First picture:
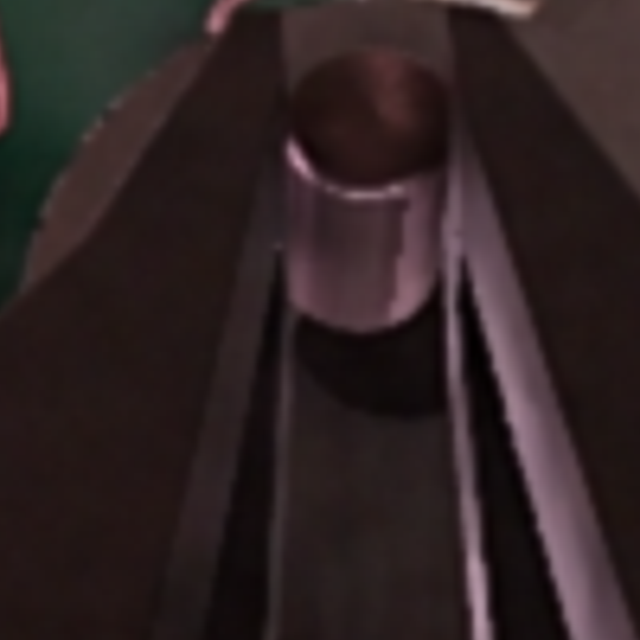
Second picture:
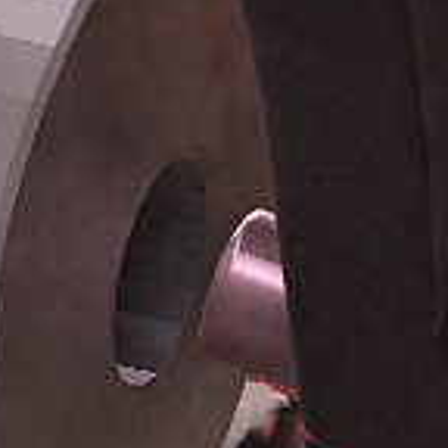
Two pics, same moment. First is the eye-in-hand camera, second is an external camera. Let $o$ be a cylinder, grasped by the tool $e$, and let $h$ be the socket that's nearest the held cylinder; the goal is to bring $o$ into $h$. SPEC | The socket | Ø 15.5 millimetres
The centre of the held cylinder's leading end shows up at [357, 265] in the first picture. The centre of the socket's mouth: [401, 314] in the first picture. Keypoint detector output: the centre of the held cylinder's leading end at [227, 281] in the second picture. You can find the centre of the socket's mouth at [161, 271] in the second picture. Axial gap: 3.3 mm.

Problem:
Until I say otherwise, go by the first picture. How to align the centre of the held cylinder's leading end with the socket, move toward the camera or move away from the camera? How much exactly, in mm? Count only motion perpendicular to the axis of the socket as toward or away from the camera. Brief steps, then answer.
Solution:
The first picture: leading end at [357, 265], socket at [401, 314]
The second picture: leading end at [227, 281], socket at [161, 271]
Let g be the gap along the axis, d the offset away from the first picture's camera, and s the offset to the right in the first picture
s ≈ -3.6 mm
In the first picture it looks 2.7 mm out along the axis: 0.34 g + 0.94 d + 0.04 s = 2.7
In the second picture it looks 4.4 mm out along the axis: 0.94 g + 0.18 d - 0.28 s = 4.4
Solving: g = 3.3 mm, d = 1.8 mm
So: 1.8 mm toward
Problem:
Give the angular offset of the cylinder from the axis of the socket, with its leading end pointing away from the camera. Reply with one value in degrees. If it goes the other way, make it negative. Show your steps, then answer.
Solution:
If it were straight, the cylinder would be seen about 21° from end-on
It's seen about 30° from end-on
Its back end leans 30 - 21 = 9° away from the camera, so its leading end points toward the camera
So: -9
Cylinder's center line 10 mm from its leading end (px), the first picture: [366, 188]
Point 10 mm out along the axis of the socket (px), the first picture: [412, 264]
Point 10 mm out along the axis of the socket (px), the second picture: [304, 304]
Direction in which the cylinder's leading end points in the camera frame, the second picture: [-0.94, -0.34, 0.00]
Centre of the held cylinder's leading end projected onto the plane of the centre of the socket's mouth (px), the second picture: [182, 270]
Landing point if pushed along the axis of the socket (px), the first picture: [355, 281]
